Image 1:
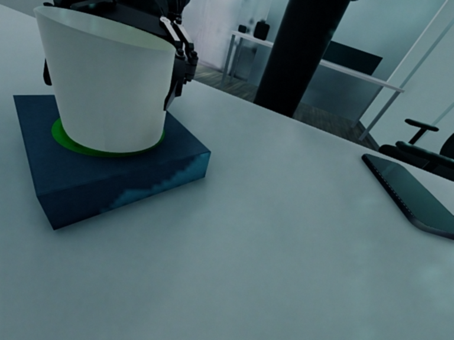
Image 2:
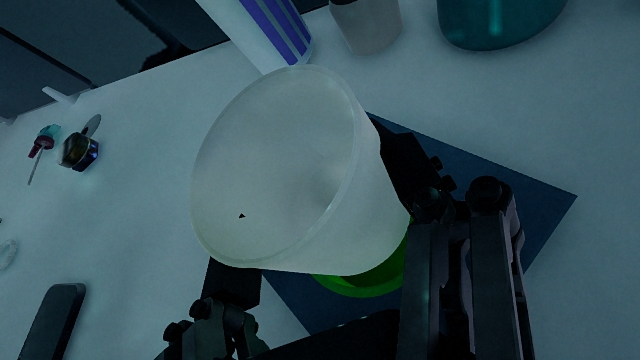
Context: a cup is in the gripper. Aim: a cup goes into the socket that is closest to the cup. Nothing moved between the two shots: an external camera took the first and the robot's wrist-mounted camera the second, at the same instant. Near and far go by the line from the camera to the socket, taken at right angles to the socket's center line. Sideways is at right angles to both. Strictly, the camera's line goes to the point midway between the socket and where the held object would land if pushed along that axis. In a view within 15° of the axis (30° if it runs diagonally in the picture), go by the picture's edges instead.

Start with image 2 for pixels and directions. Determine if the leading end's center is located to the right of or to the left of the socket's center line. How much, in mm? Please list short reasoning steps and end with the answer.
Leading end at (347, 208), socket at (358, 215)
Gap along the axis ≈ 2.3 mm
Pushed straight in, it lands at (349, 209)
Its miss has a component of 9.3 px to the left
Scale that way ≈ 1.6 px/mm
Offset = 9.3 / 1.6 = 5.8 mm
Answer: 5.8 mm left

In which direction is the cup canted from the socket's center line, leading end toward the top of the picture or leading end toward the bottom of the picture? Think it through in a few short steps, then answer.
Leading end at (347, 208)
50 mm back along its center line: (300, 179)
If it were straight, that would be at (304, 174)
The difference has a component of 3.7 px toward the bottom of the picture
At about 1.99 px/mm, that's 3.7 / 1.99 = 1.9 mm
Its tail end leans asin(1.9 / 50) = 2° that way, so its leading end points toward the top of the picture
Answer: Up

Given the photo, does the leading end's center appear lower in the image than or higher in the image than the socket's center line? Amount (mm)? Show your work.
Leading end at (347, 208), socket at (358, 215)
Gap along the axis ≈ 2.3 mm
Pushed straight in, it lands at (349, 209)
Its miss has a component of 6.8 px toward the top of the picture
Scale that way ≈ 1.6 px/mm
Offset = 6.8 / 1.6 = 4.2 mm
Answer: 4.2 mm higher

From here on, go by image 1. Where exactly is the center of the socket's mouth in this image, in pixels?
(114, 127)

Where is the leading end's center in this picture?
(117, 129)

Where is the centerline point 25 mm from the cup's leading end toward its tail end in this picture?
(117, 103)

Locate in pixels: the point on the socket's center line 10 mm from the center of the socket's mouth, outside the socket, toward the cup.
(113, 118)

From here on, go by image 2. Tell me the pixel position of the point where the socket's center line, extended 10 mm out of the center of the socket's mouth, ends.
(352, 209)

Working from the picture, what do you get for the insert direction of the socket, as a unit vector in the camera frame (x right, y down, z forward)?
[0.47, 0.39, 0.79]

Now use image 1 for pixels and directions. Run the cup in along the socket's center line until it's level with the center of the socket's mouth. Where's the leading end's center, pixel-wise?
(118, 131)

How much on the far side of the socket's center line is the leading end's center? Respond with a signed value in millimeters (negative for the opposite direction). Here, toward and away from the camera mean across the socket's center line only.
-6.7

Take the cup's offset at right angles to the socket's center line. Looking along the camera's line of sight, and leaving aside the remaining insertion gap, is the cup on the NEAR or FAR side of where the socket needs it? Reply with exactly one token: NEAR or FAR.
NEAR

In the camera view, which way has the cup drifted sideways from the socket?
To the right

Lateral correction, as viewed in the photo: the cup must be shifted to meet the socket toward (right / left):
Left
